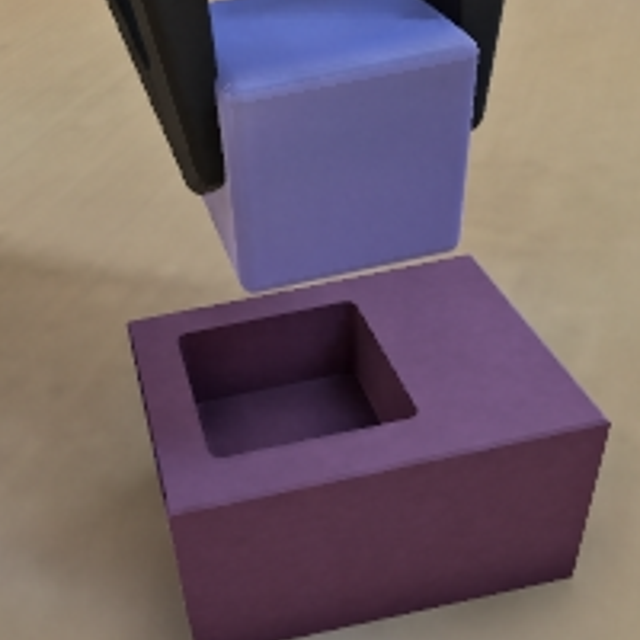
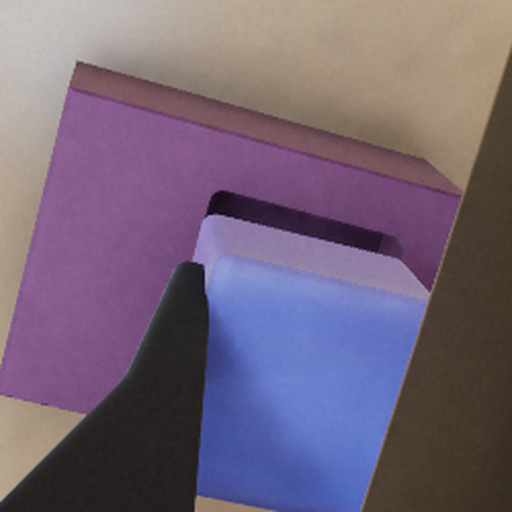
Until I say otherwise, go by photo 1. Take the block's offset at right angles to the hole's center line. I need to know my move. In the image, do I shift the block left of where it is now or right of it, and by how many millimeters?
Left of it, 5.6 mm

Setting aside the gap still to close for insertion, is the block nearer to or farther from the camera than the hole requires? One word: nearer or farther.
nearer

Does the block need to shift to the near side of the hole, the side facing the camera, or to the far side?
far

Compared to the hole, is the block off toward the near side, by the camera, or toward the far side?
Toward the near side, 2.5 mm.
